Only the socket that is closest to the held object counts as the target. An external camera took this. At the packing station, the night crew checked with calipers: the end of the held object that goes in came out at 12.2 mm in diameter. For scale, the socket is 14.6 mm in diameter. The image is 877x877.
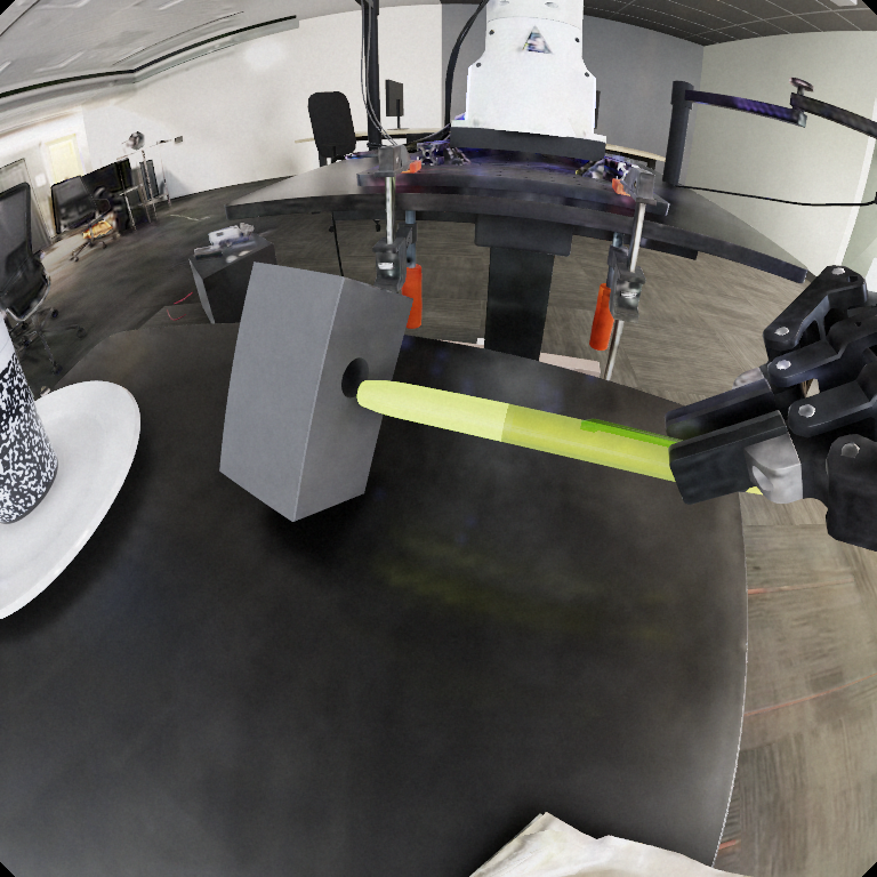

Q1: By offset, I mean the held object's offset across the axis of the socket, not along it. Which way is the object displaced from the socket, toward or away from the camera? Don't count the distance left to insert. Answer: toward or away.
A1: away

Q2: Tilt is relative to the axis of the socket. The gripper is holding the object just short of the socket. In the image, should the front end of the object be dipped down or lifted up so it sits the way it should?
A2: up

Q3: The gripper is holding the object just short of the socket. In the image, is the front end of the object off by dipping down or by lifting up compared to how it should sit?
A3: down

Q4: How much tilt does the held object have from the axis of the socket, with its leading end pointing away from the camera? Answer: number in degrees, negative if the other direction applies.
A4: -9

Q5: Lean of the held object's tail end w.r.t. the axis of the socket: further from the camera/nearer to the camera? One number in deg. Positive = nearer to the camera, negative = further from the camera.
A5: -9

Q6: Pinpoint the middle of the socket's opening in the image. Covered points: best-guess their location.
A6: (355, 377)

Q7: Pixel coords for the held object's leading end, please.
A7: (361, 392)

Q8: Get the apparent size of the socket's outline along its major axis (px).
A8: 42

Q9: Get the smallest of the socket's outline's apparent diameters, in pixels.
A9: 24

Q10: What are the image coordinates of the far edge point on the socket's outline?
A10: (366, 382)

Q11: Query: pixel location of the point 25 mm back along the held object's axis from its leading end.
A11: (428, 406)

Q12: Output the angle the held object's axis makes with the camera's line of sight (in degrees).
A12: 66

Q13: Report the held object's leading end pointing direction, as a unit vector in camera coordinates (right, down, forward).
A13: [-0.95, -0.22, 0.22]

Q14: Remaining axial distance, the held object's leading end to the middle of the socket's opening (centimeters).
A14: 0.21 cm

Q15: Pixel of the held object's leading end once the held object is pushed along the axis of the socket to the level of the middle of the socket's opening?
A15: (357, 390)

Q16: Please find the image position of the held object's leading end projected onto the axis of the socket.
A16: (360, 379)

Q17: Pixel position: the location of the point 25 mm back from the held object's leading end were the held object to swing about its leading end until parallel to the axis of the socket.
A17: (421, 415)
